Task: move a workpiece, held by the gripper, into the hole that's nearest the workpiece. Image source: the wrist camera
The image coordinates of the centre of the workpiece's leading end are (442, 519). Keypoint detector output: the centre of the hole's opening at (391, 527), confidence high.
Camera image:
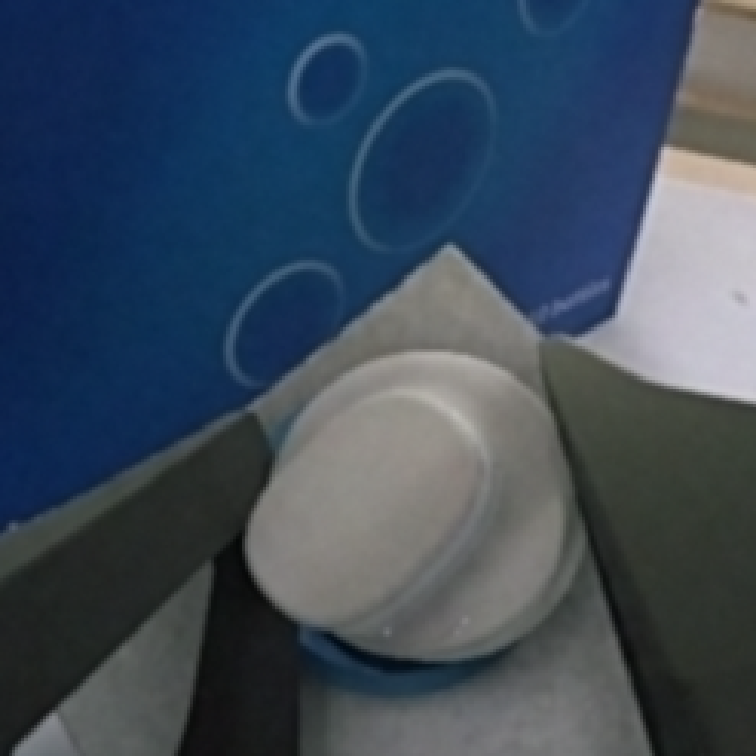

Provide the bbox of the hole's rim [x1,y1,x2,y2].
[253, 389, 540, 673]
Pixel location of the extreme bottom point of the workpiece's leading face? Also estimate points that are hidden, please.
(442, 660)
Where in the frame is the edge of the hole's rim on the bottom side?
(388, 674)
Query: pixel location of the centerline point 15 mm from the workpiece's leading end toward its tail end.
(411, 495)
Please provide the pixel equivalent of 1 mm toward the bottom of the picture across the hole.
8.0
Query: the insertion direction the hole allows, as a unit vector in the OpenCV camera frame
[0.19, 0.54, 0.82]
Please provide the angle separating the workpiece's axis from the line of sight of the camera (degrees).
16
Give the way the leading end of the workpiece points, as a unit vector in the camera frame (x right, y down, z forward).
[0.19, 0.52, 0.83]
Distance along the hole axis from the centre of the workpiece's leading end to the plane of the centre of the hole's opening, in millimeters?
1.2 mm
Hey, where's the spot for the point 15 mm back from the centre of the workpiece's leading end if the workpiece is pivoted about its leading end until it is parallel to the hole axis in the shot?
(411, 491)
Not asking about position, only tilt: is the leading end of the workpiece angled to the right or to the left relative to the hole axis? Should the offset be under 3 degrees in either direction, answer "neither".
neither
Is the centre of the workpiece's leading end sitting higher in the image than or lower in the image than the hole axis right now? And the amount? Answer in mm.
0.6 mm higher
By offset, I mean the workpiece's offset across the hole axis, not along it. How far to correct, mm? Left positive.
6.5 mm
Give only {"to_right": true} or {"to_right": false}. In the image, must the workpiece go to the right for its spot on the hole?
{"to_right": false}
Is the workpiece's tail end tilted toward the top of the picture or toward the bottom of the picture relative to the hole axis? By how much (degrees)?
2 degrees down
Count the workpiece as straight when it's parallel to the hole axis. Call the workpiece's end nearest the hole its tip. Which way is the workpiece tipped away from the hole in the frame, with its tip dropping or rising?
rising
